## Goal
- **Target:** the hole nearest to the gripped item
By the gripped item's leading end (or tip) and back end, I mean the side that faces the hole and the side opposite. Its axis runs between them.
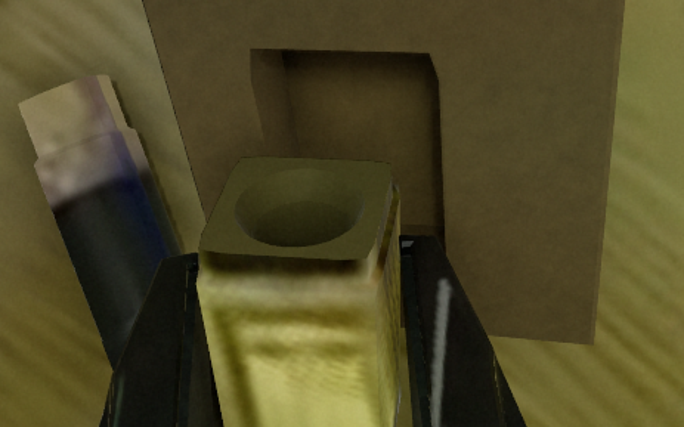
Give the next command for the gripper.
Tilt the gripped item's back end 8 degrees farther from the camera, pivoting on its leading end. Turn it 2 degrees counterclockwise, as seen from its back end. Shift the gripped item 11.1 mm closer to the camera. Then slide it straight in.
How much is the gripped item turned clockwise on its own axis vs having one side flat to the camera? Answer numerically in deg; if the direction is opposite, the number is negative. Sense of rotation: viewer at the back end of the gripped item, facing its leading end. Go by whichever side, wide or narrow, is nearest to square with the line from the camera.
-14
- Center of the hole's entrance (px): (356, 178)
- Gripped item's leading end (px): (326, 275)
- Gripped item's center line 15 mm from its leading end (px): (306, 352)
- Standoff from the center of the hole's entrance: 8.7 mm
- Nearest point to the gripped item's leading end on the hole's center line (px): (343, 223)
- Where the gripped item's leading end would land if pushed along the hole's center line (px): (339, 231)
